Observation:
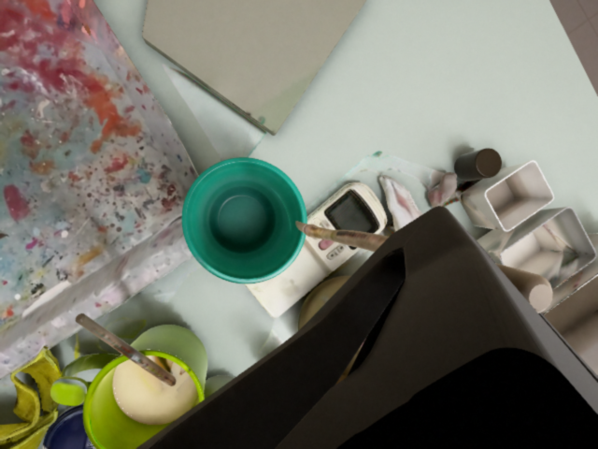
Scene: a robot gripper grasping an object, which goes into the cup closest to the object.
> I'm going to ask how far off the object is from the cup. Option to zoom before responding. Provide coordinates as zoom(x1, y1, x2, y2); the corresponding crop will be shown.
zoom(100, 60, 430, 390)
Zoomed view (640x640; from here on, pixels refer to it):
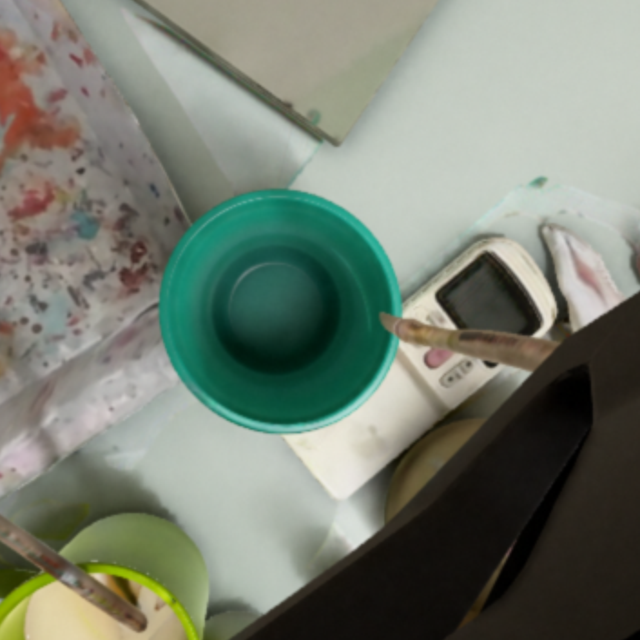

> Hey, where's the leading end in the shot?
[382, 319]

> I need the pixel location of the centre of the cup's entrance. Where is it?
[283, 312]

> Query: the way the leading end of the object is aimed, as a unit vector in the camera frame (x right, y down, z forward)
[-0.15, -0.04, 0.99]

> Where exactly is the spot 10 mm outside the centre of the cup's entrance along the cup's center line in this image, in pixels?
[283, 313]

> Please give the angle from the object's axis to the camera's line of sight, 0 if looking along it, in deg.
9°

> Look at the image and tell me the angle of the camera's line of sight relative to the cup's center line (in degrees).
1°

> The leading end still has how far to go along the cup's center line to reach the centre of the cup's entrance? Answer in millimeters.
Can't tell exactly when looking along the axis: roughly 0 to 24 mm. A side view would settle it.

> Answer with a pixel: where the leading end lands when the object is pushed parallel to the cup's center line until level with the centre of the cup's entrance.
[377, 318]

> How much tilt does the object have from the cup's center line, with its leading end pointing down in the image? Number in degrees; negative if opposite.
-1

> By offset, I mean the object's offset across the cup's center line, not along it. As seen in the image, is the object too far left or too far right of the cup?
Too far right

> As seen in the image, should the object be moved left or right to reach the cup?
Left

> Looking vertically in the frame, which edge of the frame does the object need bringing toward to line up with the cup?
The top edge

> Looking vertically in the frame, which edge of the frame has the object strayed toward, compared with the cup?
The bottom edge

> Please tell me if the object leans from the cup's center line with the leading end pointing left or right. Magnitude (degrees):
0°

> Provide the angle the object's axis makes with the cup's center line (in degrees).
1°
